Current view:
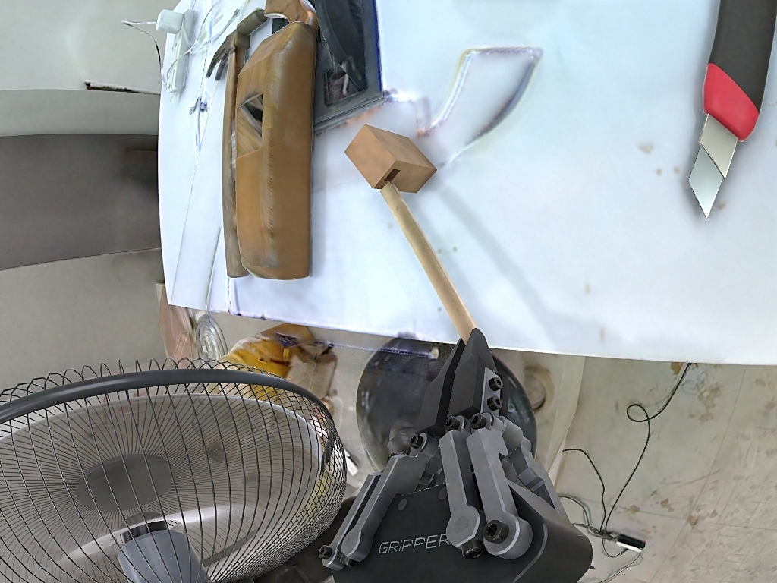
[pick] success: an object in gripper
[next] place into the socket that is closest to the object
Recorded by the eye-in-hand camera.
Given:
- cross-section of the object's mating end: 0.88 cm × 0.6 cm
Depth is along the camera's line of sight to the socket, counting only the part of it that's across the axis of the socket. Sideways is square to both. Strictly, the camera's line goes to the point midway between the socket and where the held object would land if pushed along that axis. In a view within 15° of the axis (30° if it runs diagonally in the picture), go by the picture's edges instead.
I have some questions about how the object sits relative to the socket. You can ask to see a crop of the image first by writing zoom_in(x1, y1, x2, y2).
zoom_in(340, 140, 440, 240)
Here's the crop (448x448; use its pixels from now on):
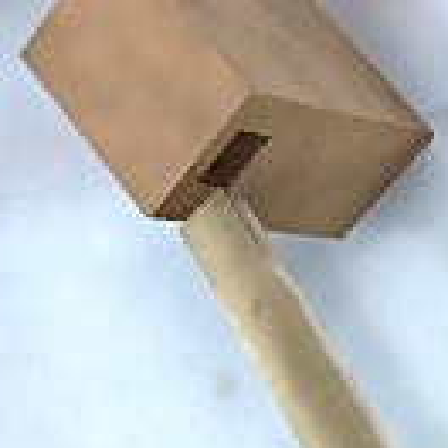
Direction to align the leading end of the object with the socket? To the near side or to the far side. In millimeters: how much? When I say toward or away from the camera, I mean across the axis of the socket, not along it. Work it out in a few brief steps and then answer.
Leading end at (211, 213), socket at (233, 159)
Gap along the axis ≈ 3.7 mm
Pushed straight in, it lands at (196, 195)
Its miss has a component of 4.9 px to the far side
Scale that way ≈ 3.55 px/mm
Offset = 4.9 / 3.55 = 1.4 mm
Final answer: 1.4 mm to the near side
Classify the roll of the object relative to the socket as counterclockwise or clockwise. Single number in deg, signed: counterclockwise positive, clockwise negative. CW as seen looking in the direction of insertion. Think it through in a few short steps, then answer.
Across its leading end, its midline runs from (188, 234) to (233, 192)
Matched to the socket, that would run from (191, 235) to (230, 191)
So it's rolled about 8° clockwise
Final answer: -8
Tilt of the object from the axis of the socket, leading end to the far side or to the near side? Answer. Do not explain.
far side
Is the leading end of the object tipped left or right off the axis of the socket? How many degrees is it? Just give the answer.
6 degrees right
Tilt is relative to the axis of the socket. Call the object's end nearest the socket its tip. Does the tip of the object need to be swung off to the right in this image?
No.
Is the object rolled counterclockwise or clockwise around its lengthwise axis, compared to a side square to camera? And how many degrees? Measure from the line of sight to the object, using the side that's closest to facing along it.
21 degrees counterclockwise
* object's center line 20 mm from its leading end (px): (274, 320)
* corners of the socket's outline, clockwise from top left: (239, 129), (271, 135), (227, 188), (194, 184)
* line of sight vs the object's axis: 54 degrees
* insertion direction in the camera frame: [-0.55, -0.80, 0.26]
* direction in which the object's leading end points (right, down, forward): [-0.41, -0.83, 0.37]
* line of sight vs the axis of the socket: 61 degrees
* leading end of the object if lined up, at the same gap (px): (248, 178)
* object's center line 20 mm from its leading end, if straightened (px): (294, 319)
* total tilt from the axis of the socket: 10 degrees
